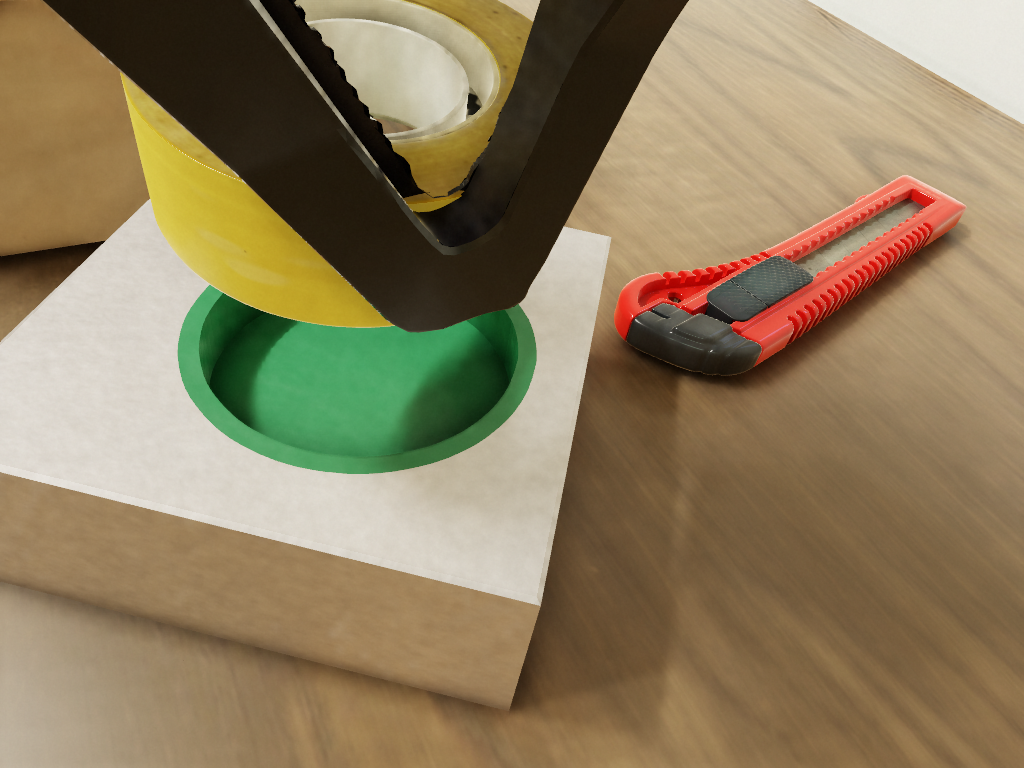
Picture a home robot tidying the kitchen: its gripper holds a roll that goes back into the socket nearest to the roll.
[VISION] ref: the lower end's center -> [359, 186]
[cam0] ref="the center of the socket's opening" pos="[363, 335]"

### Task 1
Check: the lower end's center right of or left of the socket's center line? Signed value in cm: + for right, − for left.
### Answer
-0.1
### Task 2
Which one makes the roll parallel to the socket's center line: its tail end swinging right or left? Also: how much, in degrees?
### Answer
left, 1°
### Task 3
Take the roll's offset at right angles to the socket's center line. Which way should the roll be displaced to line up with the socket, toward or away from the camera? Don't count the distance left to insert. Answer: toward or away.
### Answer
away
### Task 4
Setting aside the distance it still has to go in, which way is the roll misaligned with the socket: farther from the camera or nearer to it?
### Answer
Nearer
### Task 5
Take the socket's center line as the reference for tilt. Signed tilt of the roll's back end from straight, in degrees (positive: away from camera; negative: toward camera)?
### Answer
-7°
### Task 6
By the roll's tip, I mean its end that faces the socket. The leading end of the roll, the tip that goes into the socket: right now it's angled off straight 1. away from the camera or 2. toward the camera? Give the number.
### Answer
1
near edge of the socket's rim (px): [364, 456]
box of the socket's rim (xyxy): [200, 244, 517, 456]
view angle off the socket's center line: 48°
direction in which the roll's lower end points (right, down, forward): [-0.16, 0.62, 0.77]
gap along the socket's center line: 3.5 cm
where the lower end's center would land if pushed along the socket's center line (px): [360, 363]
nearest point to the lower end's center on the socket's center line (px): [363, 160]
